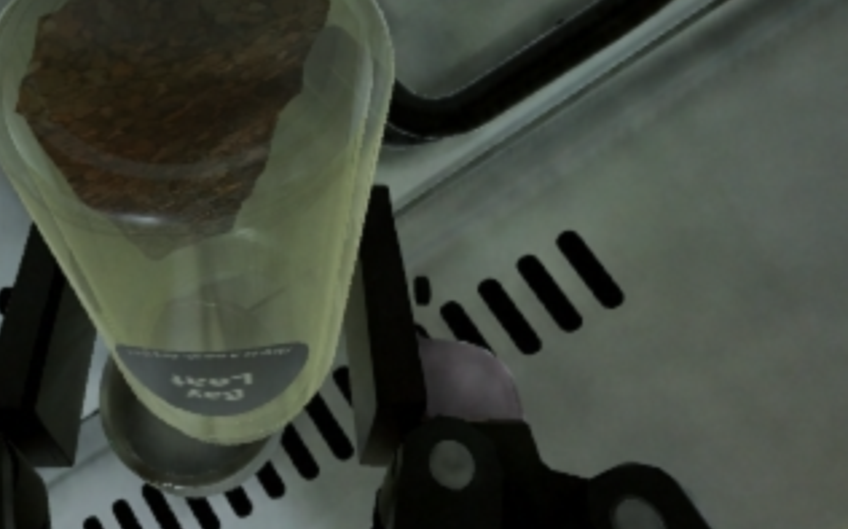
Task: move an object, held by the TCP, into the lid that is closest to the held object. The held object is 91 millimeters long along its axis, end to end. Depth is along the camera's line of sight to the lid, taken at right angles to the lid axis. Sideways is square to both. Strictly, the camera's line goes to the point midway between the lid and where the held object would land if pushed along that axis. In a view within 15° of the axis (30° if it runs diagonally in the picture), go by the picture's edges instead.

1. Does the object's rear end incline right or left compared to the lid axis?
right
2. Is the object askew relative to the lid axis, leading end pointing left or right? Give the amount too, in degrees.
left, 4 degrees
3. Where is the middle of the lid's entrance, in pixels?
(190, 383)
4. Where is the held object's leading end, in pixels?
(231, 348)
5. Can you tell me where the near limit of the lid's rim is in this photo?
(230, 463)
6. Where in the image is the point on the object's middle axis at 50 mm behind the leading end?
(212, 233)
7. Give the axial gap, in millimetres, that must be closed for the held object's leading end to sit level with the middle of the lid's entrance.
17 mm
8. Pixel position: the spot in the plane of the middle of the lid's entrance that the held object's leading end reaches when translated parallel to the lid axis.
(241, 372)
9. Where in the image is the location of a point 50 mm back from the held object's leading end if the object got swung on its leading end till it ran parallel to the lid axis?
(185, 237)
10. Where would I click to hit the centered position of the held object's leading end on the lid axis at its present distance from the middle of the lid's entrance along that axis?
(175, 360)
